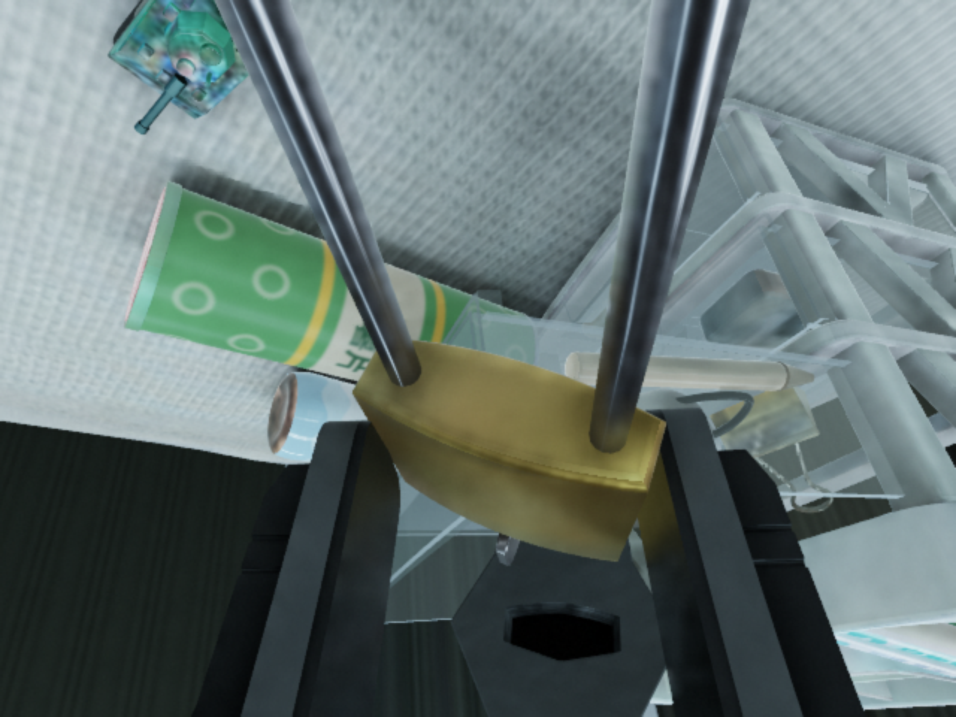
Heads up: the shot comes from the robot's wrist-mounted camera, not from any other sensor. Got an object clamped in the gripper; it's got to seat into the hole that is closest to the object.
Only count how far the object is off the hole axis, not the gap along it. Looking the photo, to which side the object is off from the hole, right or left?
Left

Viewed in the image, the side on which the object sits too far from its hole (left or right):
Left

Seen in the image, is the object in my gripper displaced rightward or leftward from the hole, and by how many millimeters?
Leftward, 7.2 mm

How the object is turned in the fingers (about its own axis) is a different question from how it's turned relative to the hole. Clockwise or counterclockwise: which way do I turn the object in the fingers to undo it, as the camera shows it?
counterclockwise

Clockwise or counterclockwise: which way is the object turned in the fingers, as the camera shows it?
clockwise

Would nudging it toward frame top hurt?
Yes

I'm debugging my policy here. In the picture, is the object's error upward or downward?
Upward
